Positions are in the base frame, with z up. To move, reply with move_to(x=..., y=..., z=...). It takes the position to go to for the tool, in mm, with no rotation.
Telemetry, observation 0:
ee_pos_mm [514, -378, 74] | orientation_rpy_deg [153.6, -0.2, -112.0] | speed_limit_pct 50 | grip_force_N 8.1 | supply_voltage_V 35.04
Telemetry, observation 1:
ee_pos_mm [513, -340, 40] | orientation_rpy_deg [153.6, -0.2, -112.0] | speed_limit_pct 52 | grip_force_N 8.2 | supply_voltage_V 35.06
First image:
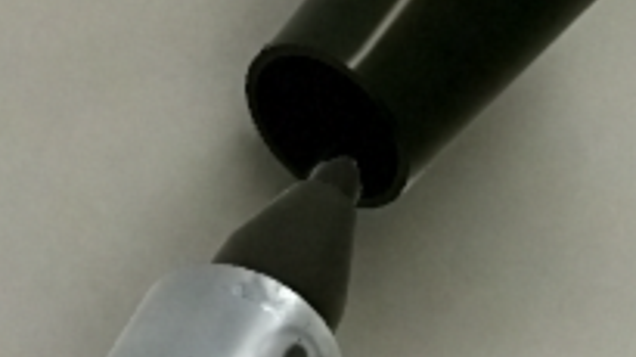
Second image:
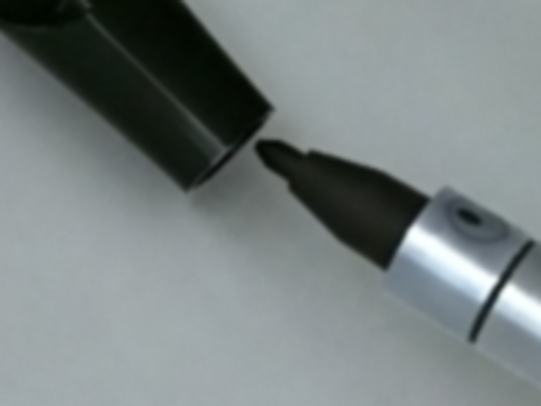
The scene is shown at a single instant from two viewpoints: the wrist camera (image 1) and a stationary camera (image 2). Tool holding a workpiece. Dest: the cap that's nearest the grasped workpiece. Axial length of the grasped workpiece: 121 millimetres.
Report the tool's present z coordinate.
40
